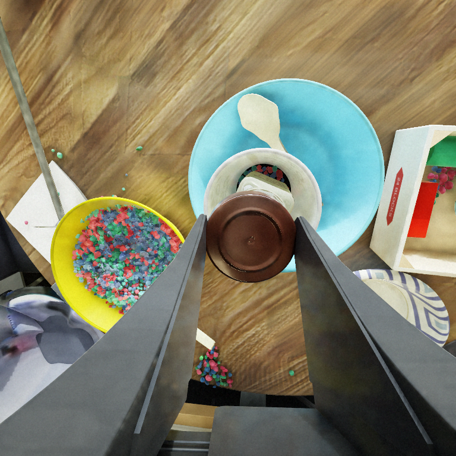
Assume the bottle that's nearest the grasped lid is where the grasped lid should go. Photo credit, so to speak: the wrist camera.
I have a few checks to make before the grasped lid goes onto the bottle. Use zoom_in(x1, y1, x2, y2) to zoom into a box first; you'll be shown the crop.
zoom_in(150, 160, 310, 320)
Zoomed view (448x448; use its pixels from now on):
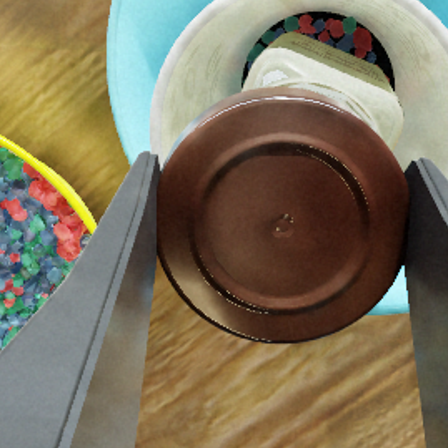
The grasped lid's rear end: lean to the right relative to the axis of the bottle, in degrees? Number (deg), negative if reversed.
8
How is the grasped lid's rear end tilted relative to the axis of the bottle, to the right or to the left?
right
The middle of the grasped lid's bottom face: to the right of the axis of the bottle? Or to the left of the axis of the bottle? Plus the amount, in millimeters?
2.7 mm left
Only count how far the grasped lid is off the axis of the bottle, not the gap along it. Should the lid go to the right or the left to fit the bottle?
It should go to the right.
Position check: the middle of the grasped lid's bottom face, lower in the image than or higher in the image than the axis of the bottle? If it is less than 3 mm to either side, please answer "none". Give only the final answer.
none
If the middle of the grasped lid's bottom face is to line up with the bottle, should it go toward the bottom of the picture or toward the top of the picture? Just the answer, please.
down
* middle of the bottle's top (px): x=300, y=172
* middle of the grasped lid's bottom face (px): x=277, y=207
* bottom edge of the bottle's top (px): x=297, y=251
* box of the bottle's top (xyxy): [217, 88, 386, 251]
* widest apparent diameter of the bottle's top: 170 px
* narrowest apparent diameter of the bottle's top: 160 px
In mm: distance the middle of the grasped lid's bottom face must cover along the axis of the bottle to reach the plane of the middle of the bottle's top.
Hard to tell when looking along the axis: probably 28 to 46 mm. A side view would settle it.
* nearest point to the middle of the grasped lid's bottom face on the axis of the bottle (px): x=291, y=219
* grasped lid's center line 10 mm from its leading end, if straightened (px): x=272, y=224
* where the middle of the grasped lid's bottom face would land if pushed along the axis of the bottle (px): x=288, y=163
